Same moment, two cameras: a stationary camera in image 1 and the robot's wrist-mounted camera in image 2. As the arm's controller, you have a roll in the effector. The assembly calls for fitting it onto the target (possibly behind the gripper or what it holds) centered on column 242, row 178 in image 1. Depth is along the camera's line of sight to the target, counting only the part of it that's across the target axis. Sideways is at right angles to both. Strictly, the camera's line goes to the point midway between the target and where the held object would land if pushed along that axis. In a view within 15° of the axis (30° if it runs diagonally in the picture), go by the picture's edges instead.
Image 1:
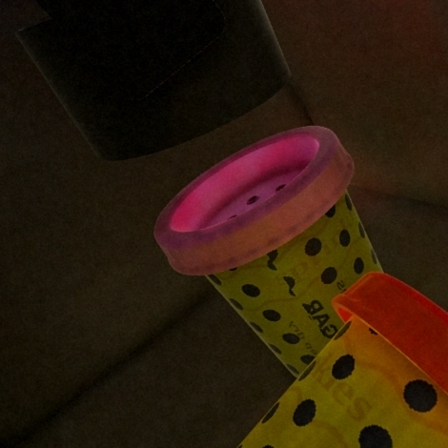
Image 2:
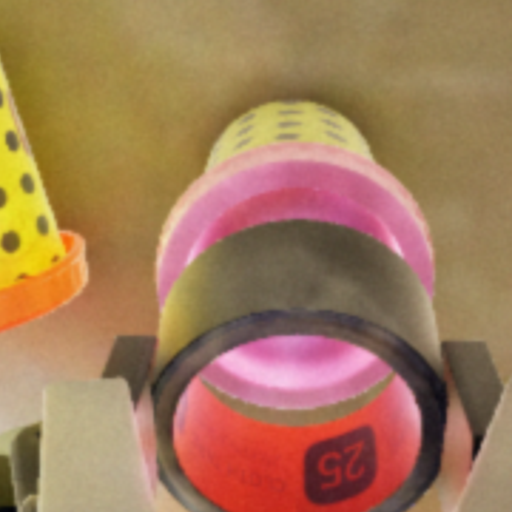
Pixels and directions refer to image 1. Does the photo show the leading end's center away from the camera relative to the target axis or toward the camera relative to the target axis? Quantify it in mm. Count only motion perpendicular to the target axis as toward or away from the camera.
Toward, 0.1 mm
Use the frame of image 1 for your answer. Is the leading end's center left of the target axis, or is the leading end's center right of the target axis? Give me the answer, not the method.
Left
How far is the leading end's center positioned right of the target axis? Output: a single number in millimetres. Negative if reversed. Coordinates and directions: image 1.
-0.8
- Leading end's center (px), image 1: [196, 112]
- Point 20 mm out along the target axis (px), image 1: [193, 101]
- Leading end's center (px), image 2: [295, 339]
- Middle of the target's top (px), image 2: [294, 295]
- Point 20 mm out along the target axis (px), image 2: [296, 350]
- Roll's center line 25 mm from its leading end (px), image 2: [295, 433]
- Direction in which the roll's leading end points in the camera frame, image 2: [0.07, -0.62, 0.78]
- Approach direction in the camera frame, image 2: [0.06, -0.54, 0.84]
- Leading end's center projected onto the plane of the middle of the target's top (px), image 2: [293, 291]
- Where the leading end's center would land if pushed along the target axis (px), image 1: [239, 180]
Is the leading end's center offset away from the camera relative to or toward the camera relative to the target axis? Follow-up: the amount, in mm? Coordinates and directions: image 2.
Toward, 0.8 mm
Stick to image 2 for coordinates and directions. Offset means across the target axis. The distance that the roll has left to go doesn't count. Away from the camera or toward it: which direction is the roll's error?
Toward the camera.
